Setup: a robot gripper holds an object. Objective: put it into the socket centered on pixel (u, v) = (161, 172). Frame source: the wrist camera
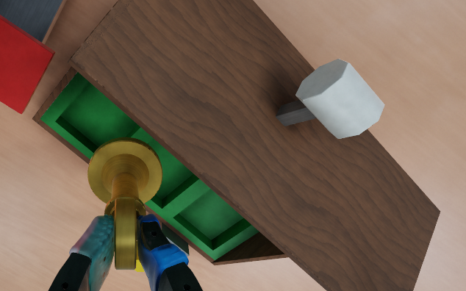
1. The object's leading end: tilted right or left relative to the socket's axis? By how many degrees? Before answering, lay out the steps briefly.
Leading end at [124, 171]
50 mm back along its center line: [125, 221]
If it were straight, that would be at [114, 229]
The difference has a component of 10.4 px right
At about 2.37 px/mm, that's 10.4 / 2.37 = 4.4 mm
Its back end leans asin(4.4 / 50) = 5° that way, so its leading end points left
Answer: Left, 5°

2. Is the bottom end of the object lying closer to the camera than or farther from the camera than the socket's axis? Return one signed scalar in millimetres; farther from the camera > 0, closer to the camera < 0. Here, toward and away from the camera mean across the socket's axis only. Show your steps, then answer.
Leading end at [124, 171], socket at [161, 172]
Gap along the axis ≈ 42.6 mm
Pushed straight in, it lands at [130, 139]
Its miss has a component of 30.3 px closer to the camera
Scale that way ≈ 1.35 px/mm
Offset = 30.3 / 1.35 = 22.4 mm
Answer: -22.4

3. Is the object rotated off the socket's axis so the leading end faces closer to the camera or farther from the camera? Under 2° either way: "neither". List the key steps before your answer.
If it were straight, the object would be seen about 30° from end-on
It's seen about 25° from end-on
Its back end leans 30 - 25 = 5° closer to the camera, so its leading end points farther from the camera
Answer: Farther

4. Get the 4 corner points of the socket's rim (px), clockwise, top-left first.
[116, 172], [161, 129], [208, 171], [161, 209]

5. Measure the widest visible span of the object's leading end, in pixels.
73 px

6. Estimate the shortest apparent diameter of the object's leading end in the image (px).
66 px

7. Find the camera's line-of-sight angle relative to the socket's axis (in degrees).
29°

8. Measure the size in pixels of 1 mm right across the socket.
1.5
